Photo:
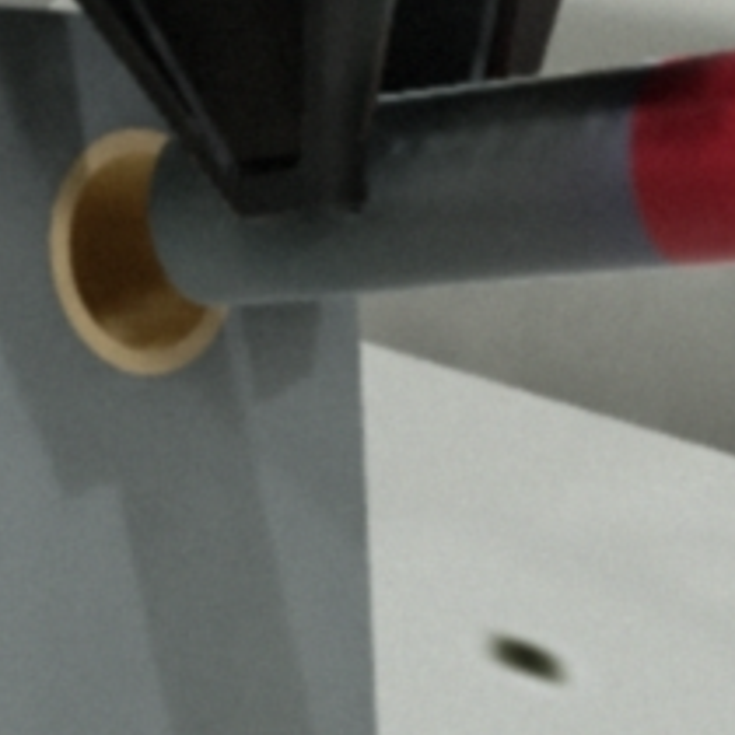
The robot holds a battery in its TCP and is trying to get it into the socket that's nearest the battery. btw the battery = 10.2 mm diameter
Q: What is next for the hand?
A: Tilt the battery's rear end 12 degrees to the near side, pivoting on its leading end. Shift the battery 1.6 mm toward the bottom of the picture. Then push it straight in.
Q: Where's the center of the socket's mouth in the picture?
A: (145, 251)
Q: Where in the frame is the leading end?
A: (194, 215)
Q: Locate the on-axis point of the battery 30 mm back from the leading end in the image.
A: (700, 161)
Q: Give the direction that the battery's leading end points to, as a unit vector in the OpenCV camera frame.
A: [-0.73, 0.05, 0.69]
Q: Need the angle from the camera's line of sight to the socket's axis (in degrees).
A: 42 degrees
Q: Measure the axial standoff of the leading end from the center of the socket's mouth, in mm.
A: 4.3 mm
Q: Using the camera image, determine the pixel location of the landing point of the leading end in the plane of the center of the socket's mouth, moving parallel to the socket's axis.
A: (142, 222)
